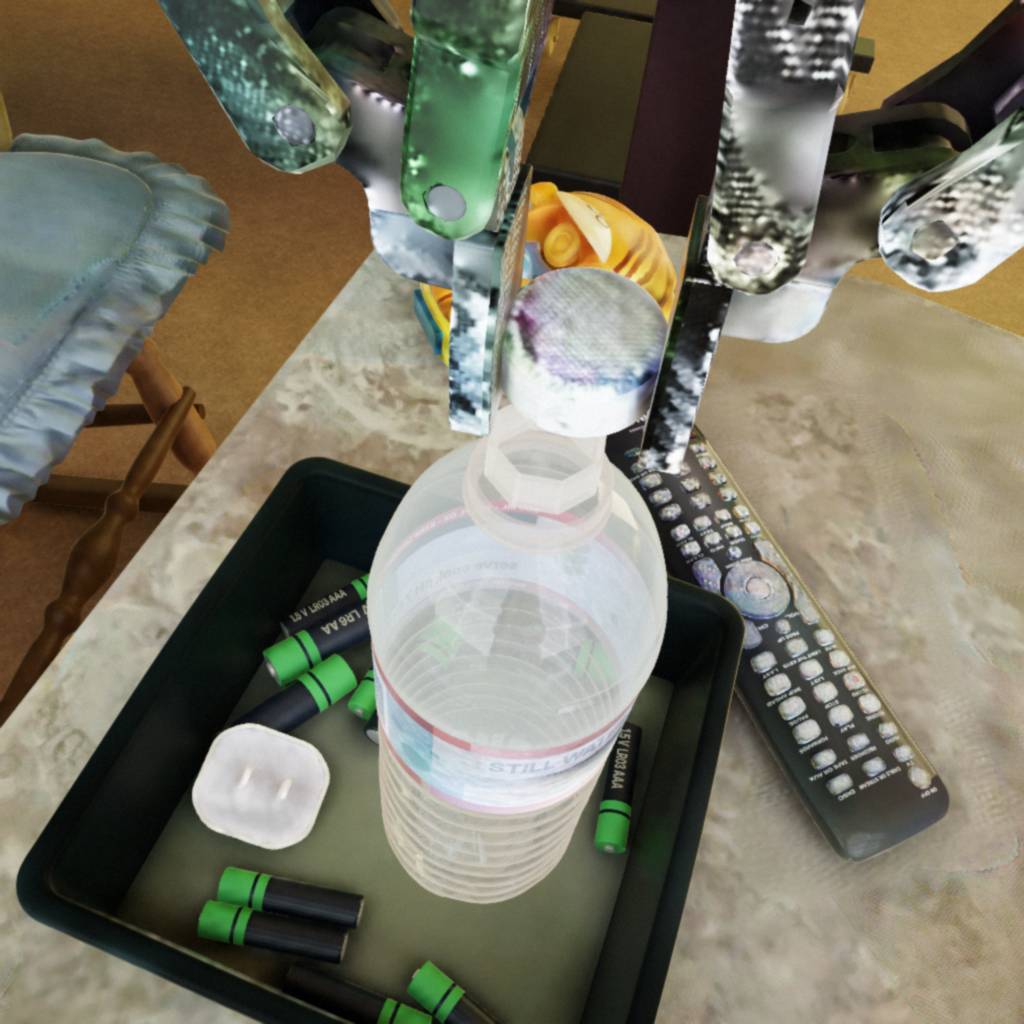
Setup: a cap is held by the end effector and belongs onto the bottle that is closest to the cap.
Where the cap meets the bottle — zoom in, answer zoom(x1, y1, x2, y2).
zoom(410, 260, 680, 530)
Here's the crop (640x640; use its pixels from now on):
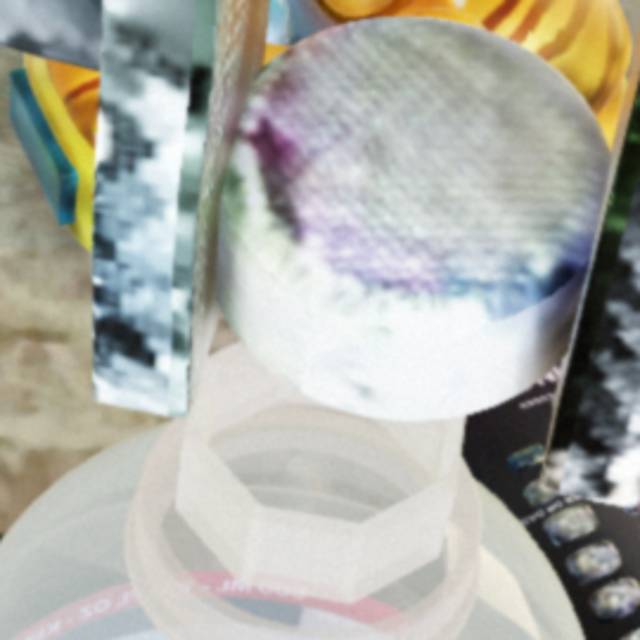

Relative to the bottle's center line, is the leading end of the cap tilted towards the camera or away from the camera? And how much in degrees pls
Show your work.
If it were straight, the cap would be seen about 46° from end-on
It's seen about 37° from end-on
Its top leans 46 - 37 = 9° towards the camera, so its leading end points away from the camera
=> away, 9 degrees

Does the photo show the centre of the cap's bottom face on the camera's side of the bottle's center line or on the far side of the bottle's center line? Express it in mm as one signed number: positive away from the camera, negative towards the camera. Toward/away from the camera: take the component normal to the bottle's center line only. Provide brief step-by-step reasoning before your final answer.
Leading end at (402, 258), bottle at (326, 424)
Gap along the axis ≈ 14.7 mm
Pushed straight on, it lands at (372, 399)
Its miss has a component of 33.1 px away from the camera
Scale that way ≈ 10.07 px/mm
Offset = 33.1 / 10.07 = 3.3 mm
=> 3.3

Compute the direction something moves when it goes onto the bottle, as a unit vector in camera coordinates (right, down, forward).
[-0.09, 0.60, 0.80]

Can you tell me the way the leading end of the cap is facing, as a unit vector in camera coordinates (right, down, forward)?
[-0.03, 0.47, 0.88]

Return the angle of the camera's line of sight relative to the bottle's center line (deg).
42 degrees
